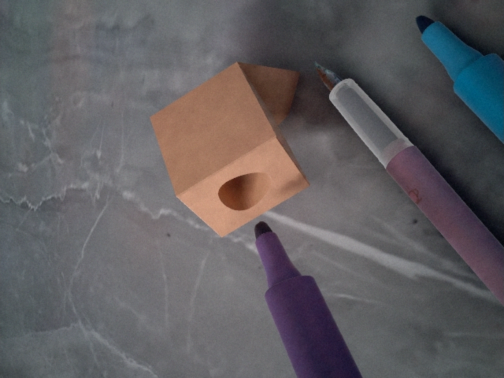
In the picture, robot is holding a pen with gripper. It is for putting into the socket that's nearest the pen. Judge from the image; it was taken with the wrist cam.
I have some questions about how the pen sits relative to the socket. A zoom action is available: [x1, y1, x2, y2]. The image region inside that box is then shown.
[150, 148, 380, 378]
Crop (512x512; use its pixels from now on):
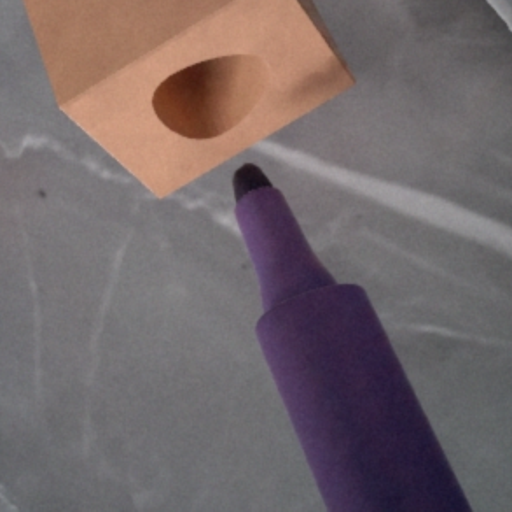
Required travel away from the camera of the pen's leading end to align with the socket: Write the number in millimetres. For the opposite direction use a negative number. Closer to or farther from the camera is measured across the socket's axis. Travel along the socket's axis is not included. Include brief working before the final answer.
Leading end at (243, 163), socket at (211, 96)
Gap along the axis ≈ 9.2 mm
Pushed straight in, it lands at (222, 116)
Its miss has a component of 22.3 px away from the camera
Scale that way ≈ 4.21 px/mm
Offset = 22.3 / 4.21 = 5.3 mm
Answer: -5.3
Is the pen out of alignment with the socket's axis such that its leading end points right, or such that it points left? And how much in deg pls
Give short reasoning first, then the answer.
Leading end at (243, 163)
50 mm back along its center line: (385, 483)
If it were straight, that would be at (384, 484)
The difference has a component of 1.7 px right
At about 8.49 px/mm, that's 1.7 / 8.49 = 0.2 mm
Its tail end leans asin(0.2 / 50) = 0° that way
Answer: 0 degrees
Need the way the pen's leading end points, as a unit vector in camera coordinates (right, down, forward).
[-0.33, -0.72, 0.62]
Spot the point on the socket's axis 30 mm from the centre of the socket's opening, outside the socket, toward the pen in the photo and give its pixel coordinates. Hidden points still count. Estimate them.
(285, 264)
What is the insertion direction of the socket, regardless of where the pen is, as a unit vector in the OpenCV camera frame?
[-0.32, -0.72, 0.62]
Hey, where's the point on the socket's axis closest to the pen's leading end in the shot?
(232, 144)
